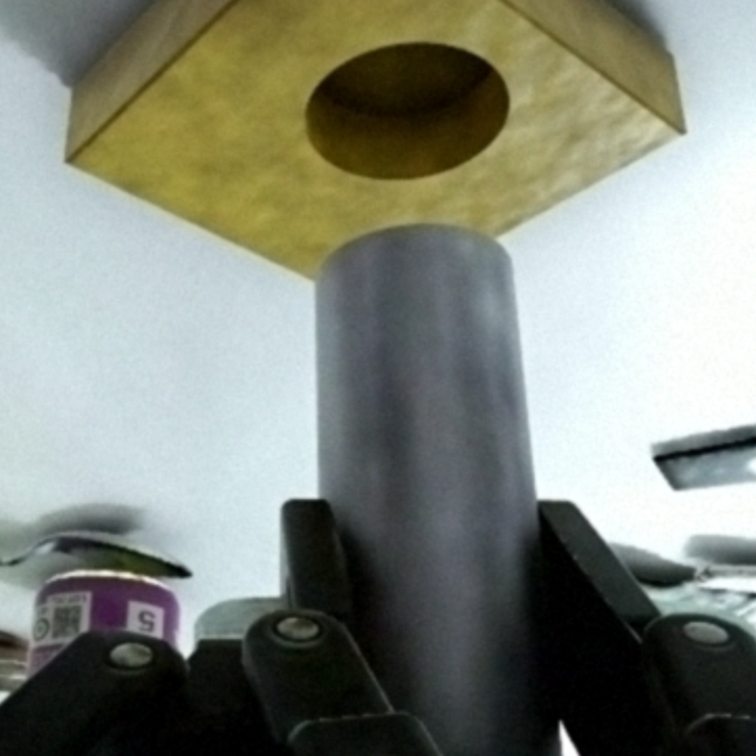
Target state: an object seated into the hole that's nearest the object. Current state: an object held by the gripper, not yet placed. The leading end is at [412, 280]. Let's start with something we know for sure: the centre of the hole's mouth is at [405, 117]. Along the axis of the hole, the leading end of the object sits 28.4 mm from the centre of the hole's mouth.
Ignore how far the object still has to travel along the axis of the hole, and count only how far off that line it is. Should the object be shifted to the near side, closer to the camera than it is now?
Yes

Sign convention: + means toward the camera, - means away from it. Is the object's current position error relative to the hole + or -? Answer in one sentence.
The error is -.

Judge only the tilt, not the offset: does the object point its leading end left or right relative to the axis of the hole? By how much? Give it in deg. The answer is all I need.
0.7° left

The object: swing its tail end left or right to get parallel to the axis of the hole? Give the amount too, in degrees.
0.7° left

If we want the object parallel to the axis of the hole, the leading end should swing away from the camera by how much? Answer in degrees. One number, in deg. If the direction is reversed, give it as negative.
0.4

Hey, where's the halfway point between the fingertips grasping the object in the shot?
[418, 556]

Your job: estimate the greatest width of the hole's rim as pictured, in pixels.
207

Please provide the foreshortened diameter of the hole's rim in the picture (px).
135

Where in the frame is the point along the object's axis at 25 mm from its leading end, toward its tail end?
[420, 419]

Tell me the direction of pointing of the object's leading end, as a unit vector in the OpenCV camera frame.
[0.04, -0.91, 0.41]

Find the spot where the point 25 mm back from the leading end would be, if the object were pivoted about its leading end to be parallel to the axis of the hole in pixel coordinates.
[418, 419]

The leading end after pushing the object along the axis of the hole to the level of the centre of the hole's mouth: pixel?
[406, 141]

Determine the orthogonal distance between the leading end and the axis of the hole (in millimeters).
6.2
